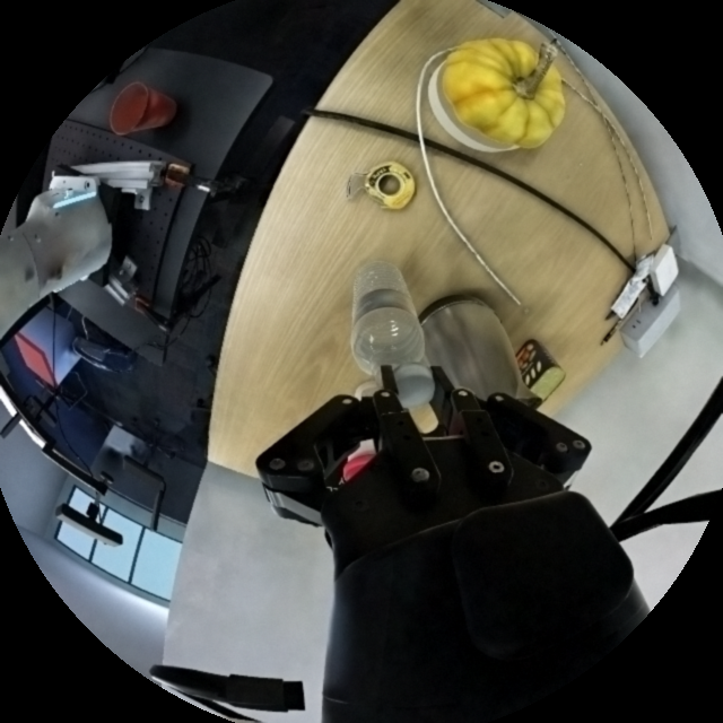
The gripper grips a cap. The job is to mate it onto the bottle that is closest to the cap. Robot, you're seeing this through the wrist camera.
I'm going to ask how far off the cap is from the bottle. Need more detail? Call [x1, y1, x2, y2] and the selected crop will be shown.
[340, 300, 490, 450]
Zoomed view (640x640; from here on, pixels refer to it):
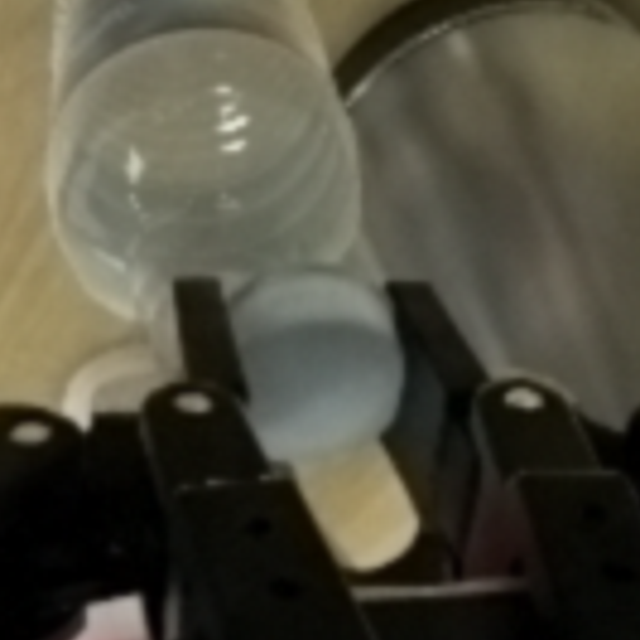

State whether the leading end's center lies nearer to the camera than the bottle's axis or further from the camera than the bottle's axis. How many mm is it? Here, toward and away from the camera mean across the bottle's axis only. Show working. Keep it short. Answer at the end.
Leading end at (304, 344), bottle at (222, 328)
Gap along the axis ≈ 23.2 mm
Pushed straight on, it lands at (283, 246)
Its miss has a component of 70.5 px nearer to the camera
Scale that way ≈ 4.45 px/mm
Offset = 70.5 / 4.45 = 15.8 mm
So: 15.8 mm nearer

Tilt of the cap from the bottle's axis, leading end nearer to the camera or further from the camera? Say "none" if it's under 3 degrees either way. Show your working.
If it were straight, the cap would be seen about 45° from end-on
It's seen about 38° from end-on
Its rear end leans 45 - 38 = 7° nearer to the camera, so its leading end points further from the camera
So: further

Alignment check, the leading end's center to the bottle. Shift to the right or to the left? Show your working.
Leading end at (304, 344), bottle at (222, 328)
Gap along the axis ≈ 23.2 mm
Pushed straight on, it lands at (283, 246)
Its miss has a component of 73.8 px to the right
Scale that way ≈ 5.89 px/mm
Offset = 73.8 / 5.89 = 12.5 mm
So: left
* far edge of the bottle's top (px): (232, 378)
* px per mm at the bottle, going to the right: 5.7
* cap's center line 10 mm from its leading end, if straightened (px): (313, 393)
